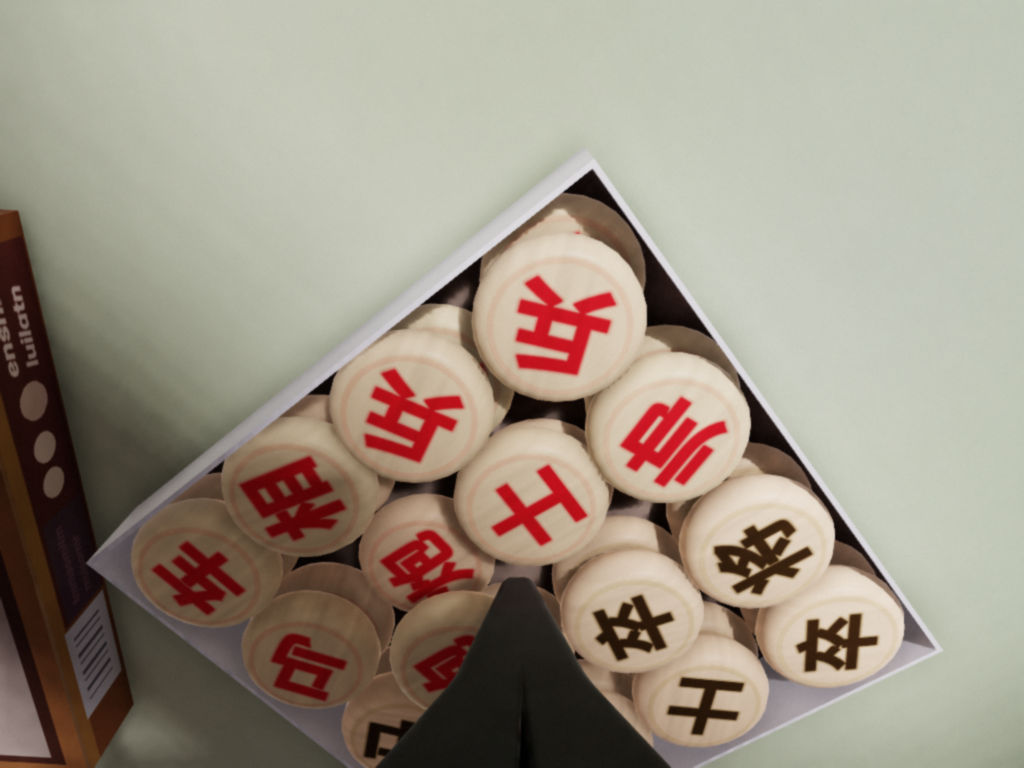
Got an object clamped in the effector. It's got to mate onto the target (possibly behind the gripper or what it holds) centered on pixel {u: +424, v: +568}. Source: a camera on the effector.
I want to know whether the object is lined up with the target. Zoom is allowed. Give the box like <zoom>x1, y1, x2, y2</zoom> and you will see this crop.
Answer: <zoom>300, 408, 660, 768</zoom>
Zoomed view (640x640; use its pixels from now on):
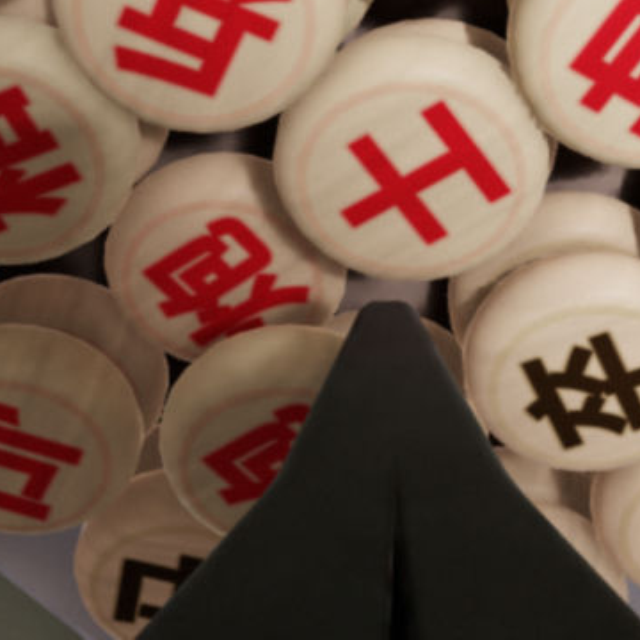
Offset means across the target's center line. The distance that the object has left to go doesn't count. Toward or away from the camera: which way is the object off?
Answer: Away from the camera
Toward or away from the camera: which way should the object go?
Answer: Toward the camera
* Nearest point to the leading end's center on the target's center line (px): (210, 342)
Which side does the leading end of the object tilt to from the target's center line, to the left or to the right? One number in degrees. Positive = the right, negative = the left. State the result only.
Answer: 0
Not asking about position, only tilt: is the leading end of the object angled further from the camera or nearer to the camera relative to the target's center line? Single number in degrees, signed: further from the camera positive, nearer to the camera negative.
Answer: -1
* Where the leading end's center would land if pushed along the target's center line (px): (302, 351)
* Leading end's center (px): (296, 410)
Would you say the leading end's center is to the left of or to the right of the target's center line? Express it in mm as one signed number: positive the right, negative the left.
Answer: 9.7
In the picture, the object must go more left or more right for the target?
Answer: More left
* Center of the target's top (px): (222, 285)
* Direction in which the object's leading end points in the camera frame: [0.02, -0.42, 0.91]
